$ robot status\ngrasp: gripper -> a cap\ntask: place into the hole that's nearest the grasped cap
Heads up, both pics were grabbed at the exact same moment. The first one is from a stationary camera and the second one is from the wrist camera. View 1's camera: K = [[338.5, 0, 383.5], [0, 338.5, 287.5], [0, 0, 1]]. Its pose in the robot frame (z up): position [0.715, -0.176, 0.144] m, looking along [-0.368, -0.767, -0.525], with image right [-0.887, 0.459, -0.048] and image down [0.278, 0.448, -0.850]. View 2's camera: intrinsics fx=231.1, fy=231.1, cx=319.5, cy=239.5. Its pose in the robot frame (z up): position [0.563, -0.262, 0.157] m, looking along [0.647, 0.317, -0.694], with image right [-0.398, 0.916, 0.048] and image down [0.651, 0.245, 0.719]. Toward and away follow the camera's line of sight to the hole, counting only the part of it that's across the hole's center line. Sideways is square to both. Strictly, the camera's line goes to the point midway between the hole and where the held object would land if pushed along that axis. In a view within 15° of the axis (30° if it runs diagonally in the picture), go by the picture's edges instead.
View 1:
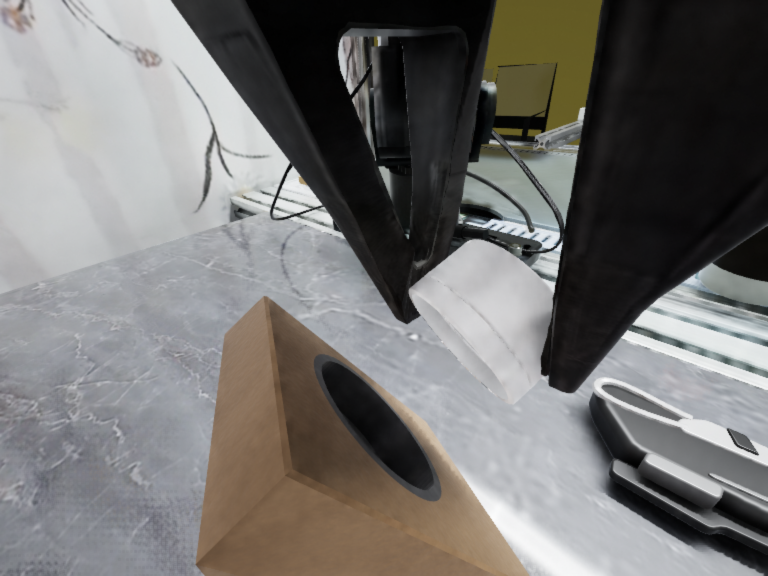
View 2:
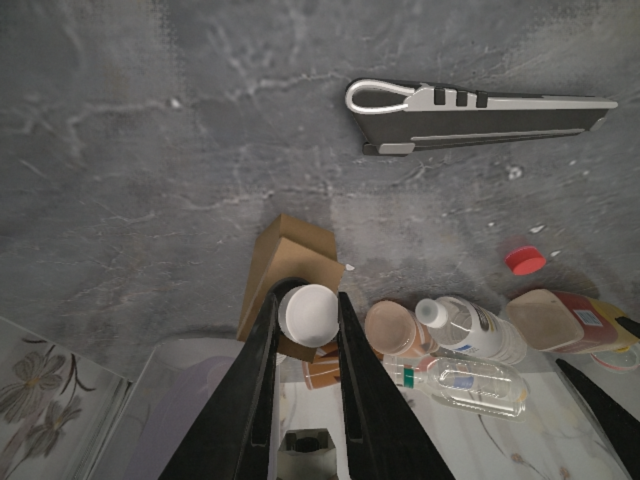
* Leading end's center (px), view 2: (304, 313)
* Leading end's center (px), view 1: (456, 345)
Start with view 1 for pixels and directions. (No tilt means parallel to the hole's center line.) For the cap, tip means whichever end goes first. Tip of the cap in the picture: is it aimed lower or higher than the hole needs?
higher
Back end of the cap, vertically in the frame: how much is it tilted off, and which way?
3°, down
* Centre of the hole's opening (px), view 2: (292, 305)
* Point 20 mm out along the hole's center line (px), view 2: (300, 309)
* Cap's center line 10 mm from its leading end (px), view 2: (310, 314)
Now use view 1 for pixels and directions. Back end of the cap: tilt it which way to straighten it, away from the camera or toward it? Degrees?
Toward the camera, 5°
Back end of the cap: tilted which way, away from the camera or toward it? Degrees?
Away from the camera, 5°
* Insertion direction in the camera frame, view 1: [-0.71, 0.70, -0.02]
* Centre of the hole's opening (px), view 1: (377, 418)
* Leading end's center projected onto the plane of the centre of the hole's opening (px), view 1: (378, 423)
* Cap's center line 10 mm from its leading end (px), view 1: (490, 314)
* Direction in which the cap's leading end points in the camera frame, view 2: [-0.37, 0.25, 0.90]
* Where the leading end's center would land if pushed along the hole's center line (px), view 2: (294, 308)
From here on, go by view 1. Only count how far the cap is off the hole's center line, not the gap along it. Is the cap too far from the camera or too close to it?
Too close to the camera, by 2.1 mm.
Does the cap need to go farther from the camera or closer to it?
Farther from the camera, by 2.1 mm.
